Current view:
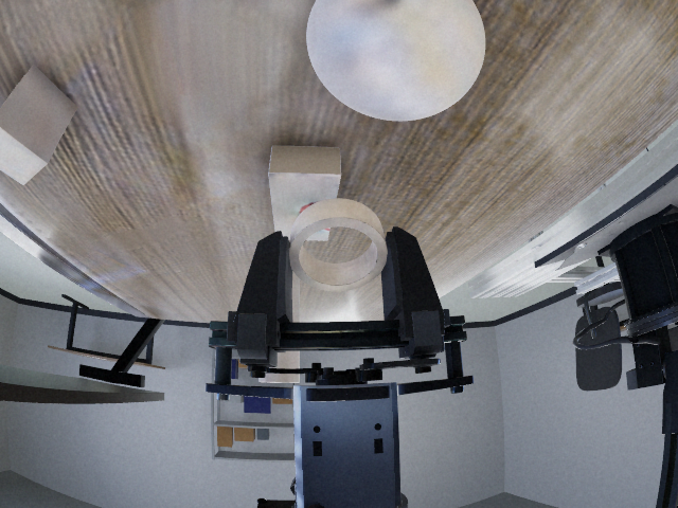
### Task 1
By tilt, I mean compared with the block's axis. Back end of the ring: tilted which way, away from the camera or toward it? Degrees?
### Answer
Toward the camera, 25.4°
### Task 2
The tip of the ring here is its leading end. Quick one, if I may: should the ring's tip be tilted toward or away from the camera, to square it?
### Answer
Toward
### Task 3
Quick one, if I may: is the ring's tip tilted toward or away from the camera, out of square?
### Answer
Away
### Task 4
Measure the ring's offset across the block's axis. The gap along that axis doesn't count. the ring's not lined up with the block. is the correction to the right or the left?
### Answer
to the left
